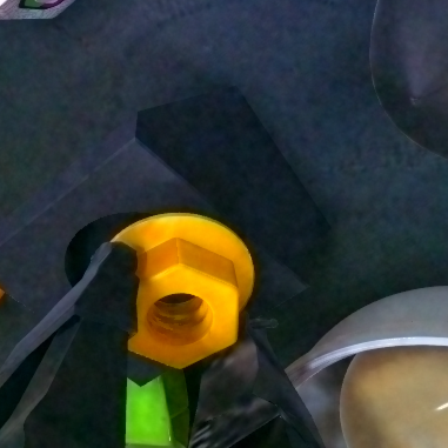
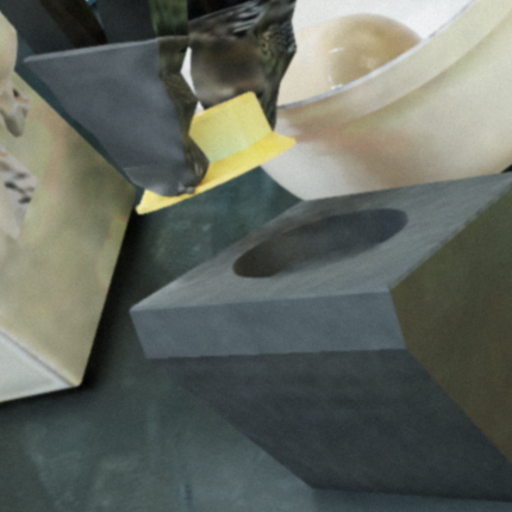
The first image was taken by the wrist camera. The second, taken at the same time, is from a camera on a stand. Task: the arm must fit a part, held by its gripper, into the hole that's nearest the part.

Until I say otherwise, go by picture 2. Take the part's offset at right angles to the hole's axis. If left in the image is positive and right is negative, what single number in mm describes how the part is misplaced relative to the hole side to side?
+15.6 mm

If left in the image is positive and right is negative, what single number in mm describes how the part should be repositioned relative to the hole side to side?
-15.6 mm

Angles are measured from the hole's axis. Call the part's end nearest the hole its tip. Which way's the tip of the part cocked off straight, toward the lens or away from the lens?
Toward

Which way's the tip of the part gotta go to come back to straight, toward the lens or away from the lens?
Away

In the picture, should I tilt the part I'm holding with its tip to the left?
Yes

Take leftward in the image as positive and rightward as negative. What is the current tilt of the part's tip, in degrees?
-6.8°

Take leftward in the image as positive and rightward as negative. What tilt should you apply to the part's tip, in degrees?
6.8°

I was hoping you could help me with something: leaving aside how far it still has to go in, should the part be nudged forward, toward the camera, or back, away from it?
forward

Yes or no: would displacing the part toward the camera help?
Yes
